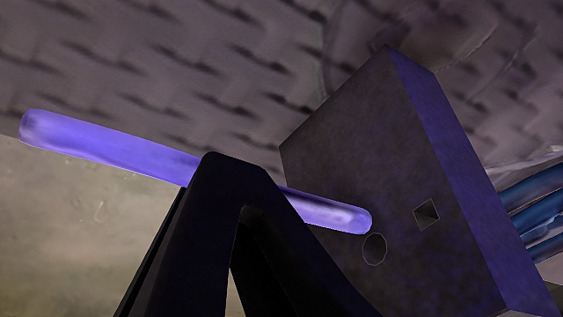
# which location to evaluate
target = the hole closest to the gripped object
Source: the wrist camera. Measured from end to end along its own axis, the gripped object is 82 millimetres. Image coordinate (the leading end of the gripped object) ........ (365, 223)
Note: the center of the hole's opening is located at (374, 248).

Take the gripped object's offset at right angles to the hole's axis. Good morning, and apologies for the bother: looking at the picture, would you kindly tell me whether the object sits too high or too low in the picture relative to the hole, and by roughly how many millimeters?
Too high, by 6 mm
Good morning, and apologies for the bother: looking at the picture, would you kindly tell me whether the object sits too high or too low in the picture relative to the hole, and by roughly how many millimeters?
Too high, by 6 mm
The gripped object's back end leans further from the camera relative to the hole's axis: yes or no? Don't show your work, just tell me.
Yes
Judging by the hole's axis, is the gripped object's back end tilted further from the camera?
Yes
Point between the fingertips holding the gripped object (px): (226, 171)
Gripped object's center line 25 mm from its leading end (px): (286, 200)
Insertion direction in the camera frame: [0.77, 0.28, 0.57]
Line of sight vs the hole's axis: 43 deg
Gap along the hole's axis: 6 mm
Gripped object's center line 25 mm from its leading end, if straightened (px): (291, 200)
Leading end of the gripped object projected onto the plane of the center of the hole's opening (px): (381, 228)
